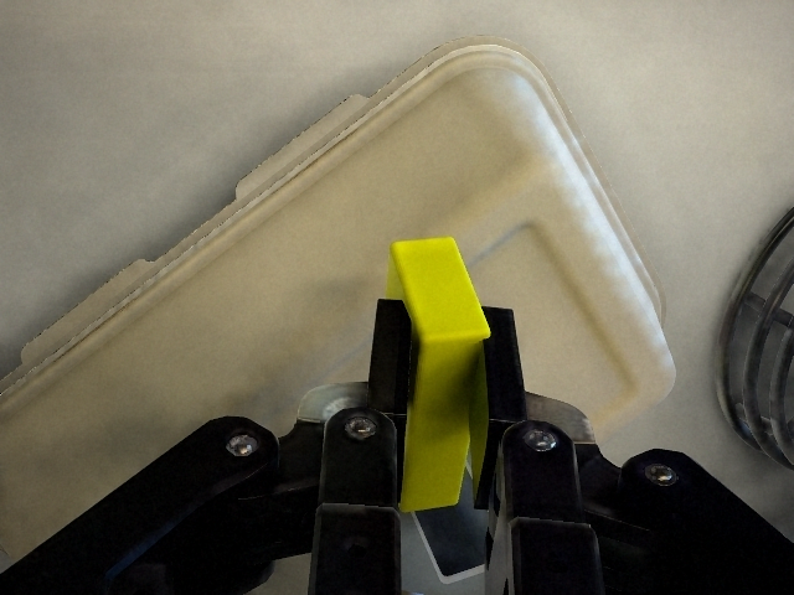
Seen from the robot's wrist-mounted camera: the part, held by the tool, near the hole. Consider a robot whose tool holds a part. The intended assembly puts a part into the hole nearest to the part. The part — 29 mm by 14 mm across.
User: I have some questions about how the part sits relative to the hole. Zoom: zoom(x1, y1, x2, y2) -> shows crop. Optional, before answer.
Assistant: zoom(170, 135, 630, 595)
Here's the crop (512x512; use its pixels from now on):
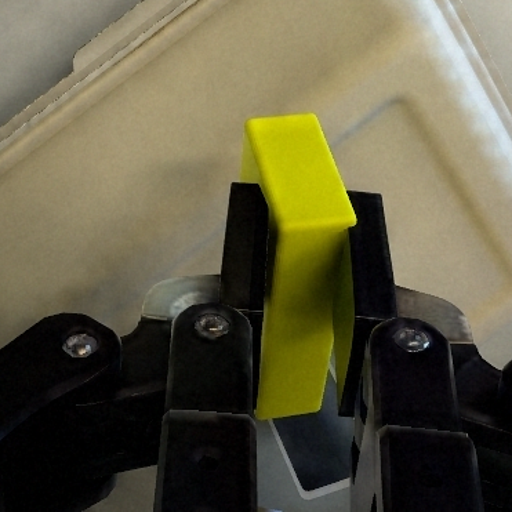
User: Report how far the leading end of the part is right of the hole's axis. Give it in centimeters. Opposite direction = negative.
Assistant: -1.0
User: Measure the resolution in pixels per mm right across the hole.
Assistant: 4.8
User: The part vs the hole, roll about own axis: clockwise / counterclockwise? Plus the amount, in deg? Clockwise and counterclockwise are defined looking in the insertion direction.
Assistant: 9° clockwise
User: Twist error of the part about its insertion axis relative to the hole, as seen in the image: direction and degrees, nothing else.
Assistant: clockwise 9°
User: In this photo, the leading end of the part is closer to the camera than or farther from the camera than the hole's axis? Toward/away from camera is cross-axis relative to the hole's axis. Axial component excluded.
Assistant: farther
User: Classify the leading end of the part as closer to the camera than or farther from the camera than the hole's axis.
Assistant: farther
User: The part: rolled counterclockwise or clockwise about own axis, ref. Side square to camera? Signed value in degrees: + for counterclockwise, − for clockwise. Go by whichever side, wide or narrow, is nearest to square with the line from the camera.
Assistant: +19
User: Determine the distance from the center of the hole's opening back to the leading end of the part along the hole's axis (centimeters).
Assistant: 0.2
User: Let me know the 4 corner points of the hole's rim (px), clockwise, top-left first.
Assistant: [248, 365], [317, 345], [378, 468], [304, 493]
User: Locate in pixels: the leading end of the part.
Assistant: [272, 361]
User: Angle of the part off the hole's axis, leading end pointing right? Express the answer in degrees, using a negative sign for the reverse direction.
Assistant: 0
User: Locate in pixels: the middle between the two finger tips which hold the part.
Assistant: [300, 231]
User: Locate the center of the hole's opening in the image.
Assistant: [311, 415]
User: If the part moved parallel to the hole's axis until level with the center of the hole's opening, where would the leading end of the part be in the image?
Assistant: [272, 367]
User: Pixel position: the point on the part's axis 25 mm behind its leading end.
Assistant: [282, 287]
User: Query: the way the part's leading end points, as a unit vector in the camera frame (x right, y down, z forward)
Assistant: [-0.07, 0.72, 0.69]
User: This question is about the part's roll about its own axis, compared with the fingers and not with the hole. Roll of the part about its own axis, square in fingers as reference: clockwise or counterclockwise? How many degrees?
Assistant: 15° counterclockwise
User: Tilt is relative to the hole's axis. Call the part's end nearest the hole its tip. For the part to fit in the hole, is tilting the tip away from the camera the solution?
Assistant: Yes
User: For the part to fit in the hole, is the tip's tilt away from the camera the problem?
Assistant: No
